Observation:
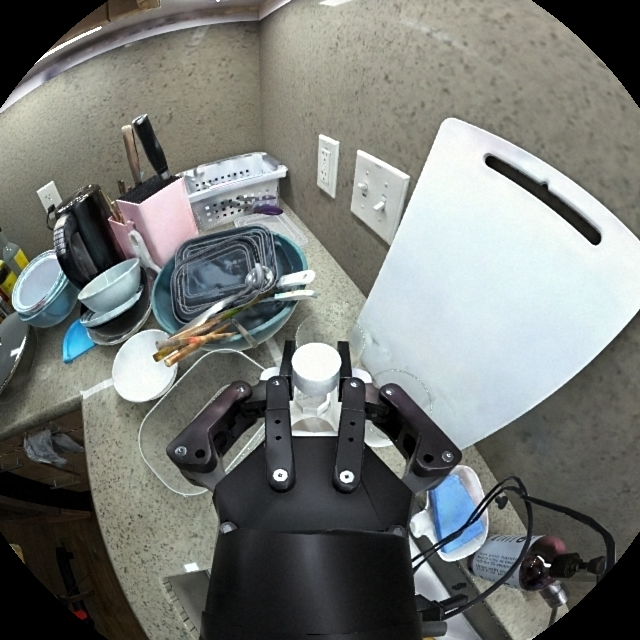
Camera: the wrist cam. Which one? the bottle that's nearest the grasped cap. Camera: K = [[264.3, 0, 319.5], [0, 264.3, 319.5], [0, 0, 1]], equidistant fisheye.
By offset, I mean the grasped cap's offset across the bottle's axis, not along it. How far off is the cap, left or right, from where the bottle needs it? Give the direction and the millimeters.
2 mm right
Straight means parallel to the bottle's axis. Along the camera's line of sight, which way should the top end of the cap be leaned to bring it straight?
Toward the camera
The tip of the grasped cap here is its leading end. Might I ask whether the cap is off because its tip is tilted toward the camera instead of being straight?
Yes
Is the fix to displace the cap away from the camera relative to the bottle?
No
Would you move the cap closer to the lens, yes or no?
Yes
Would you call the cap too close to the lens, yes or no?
No
